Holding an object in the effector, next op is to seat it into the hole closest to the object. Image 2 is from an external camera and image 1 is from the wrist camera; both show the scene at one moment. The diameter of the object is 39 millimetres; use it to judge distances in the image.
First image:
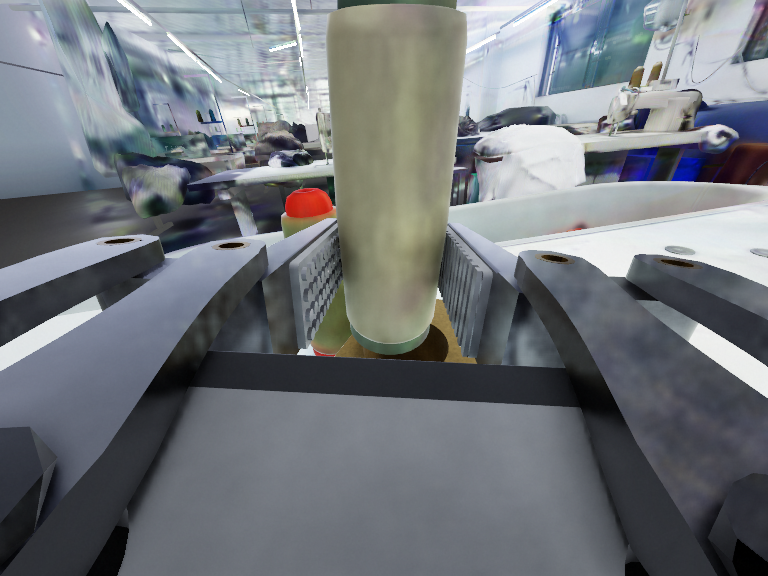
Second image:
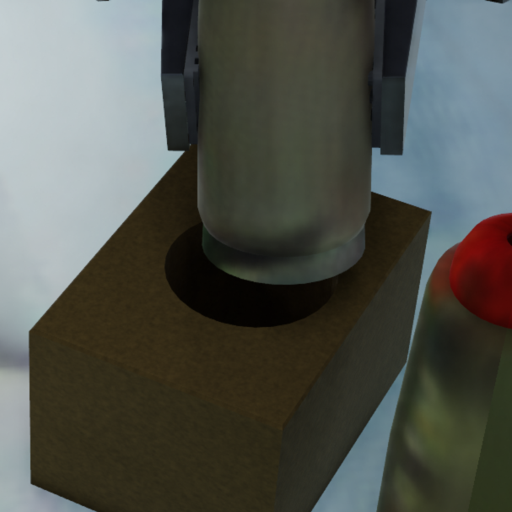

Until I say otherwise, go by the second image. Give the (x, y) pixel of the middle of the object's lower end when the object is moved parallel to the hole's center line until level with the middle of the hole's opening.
(279, 280)
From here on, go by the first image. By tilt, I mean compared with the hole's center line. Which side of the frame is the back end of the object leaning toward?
Right
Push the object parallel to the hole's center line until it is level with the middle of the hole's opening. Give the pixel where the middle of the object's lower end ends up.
(391, 340)
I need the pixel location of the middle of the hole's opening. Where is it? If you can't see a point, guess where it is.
(405, 344)
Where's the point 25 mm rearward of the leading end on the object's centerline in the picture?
(390, 280)
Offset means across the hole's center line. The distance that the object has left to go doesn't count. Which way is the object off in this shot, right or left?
It's off to the left.
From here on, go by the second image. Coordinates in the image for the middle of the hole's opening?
(251, 269)
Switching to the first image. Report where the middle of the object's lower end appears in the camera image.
(389, 321)
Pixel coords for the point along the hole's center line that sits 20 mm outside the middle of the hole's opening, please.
(403, 310)
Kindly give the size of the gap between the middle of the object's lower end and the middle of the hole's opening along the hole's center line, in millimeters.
11.4
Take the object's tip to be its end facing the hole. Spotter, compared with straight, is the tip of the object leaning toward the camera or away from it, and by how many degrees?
Away from the camera, 10°
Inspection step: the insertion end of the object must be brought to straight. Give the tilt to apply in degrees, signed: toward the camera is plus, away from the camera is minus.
10°
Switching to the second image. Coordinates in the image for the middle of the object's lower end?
(283, 242)
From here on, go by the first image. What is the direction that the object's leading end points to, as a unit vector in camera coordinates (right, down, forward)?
[0.00, 0.76, 0.65]
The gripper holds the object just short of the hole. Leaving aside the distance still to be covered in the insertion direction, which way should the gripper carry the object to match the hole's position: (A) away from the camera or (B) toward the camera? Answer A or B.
B
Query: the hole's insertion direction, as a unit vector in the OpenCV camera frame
[0.07, 0.86, 0.51]
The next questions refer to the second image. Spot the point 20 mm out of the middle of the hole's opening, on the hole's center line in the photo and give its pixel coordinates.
(257, 202)
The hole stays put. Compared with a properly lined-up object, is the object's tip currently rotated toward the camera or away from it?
The tip is rotated 9° toward the camera.
